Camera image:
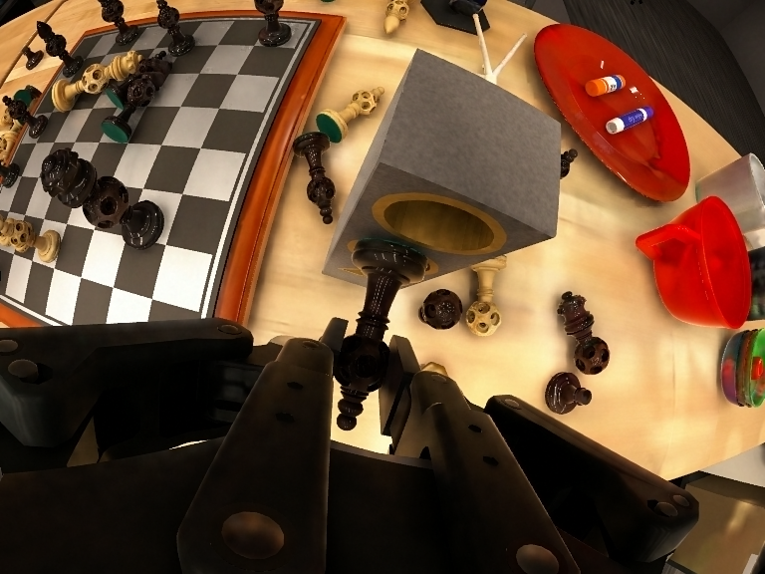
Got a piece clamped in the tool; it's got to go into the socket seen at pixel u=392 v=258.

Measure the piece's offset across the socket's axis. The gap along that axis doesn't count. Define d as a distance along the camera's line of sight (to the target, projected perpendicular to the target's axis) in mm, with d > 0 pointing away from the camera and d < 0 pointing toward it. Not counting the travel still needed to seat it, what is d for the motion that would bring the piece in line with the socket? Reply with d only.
17
